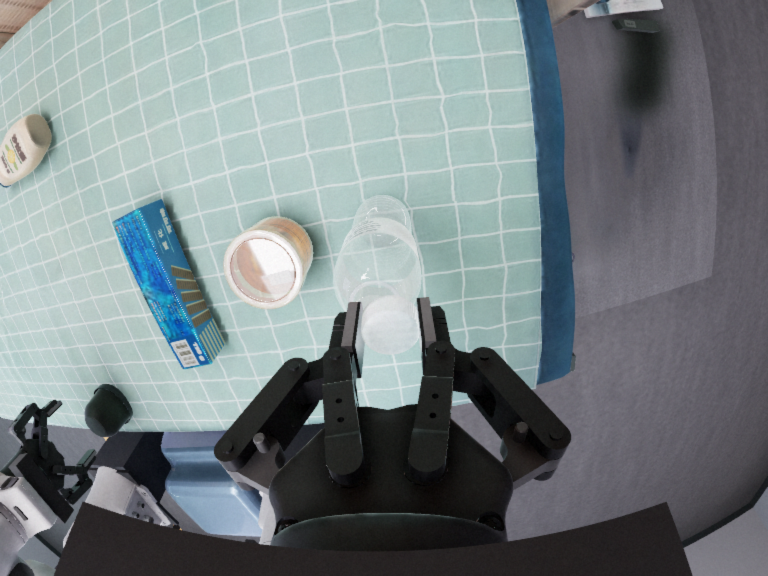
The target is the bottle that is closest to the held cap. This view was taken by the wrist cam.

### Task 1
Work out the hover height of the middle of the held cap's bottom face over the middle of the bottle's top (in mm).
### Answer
4.8 mm
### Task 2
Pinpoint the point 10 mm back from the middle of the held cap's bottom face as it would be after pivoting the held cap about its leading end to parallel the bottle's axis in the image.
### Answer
[390, 327]
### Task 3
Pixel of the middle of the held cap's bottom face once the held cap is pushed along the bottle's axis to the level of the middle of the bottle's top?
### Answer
[390, 313]
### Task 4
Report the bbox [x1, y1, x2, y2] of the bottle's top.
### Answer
[350, 294, 397, 336]
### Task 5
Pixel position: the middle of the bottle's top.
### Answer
[374, 316]
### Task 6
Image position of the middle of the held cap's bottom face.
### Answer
[390, 317]
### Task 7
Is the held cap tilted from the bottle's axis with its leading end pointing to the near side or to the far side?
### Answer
Near side
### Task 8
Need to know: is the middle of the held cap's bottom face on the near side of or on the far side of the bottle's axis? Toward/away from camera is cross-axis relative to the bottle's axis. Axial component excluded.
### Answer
Near side
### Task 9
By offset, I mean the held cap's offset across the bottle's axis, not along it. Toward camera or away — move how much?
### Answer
2.2 mm away from the camera.
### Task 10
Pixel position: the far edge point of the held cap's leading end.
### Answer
[388, 338]
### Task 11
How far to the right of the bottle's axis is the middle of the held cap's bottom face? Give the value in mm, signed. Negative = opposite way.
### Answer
8.8
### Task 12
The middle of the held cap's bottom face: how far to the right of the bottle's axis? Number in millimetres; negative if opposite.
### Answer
8.8
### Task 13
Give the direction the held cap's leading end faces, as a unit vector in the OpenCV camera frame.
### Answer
[0.00, -0.56, 0.83]
